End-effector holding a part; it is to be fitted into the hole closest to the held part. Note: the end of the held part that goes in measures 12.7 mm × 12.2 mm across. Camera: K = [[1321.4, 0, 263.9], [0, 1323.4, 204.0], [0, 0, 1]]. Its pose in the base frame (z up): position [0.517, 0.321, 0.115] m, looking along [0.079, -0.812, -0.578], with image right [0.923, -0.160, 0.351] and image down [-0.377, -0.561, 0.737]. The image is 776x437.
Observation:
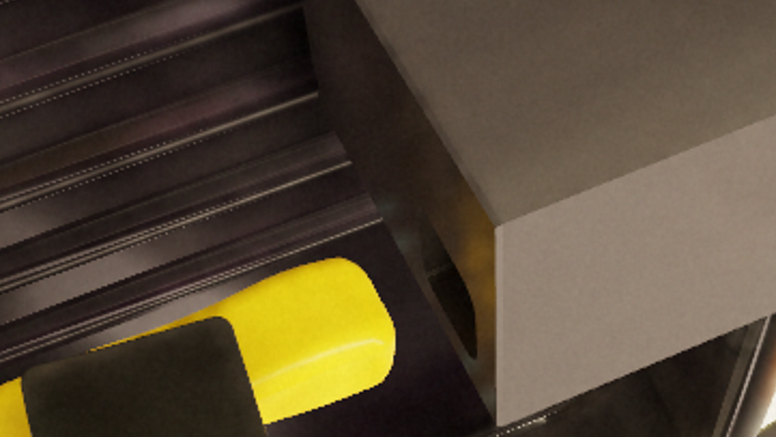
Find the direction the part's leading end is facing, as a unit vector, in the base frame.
[1.00, -0.09, -0.01]
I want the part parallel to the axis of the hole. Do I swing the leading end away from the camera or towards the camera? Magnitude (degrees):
Towards, 4 degrees
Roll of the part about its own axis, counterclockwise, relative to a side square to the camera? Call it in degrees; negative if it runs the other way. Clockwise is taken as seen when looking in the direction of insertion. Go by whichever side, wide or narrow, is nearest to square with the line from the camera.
+25
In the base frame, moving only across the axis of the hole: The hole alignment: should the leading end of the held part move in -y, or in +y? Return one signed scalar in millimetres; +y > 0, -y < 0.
-2.4
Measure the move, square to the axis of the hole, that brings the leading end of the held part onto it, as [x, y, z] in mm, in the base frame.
[-0.1, -2.4, -1.4]
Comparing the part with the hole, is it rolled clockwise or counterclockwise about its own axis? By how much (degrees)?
Clockwise, 6 degrees
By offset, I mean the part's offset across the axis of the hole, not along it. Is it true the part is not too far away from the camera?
Yes
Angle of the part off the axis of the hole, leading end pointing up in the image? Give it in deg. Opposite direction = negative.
-1
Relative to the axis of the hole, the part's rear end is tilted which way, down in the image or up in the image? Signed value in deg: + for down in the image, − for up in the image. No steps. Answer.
-1
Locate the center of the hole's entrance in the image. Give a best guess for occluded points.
[447, 285]
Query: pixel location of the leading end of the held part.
[381, 312]
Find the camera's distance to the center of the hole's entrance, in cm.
14.7 cm
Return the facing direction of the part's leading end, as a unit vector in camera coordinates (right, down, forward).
[0.93, -0.33, 0.16]
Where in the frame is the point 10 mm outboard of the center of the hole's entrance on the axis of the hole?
[363, 319]
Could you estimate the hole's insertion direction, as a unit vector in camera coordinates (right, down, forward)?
[0.93, -0.36, 0.10]
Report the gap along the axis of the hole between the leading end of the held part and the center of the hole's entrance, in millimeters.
8.3 mm
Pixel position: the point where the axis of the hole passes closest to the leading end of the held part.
[378, 313]
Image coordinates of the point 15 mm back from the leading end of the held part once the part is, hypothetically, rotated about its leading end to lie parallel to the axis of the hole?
[251, 364]
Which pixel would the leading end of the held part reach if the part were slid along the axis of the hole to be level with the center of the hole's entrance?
[452, 283]
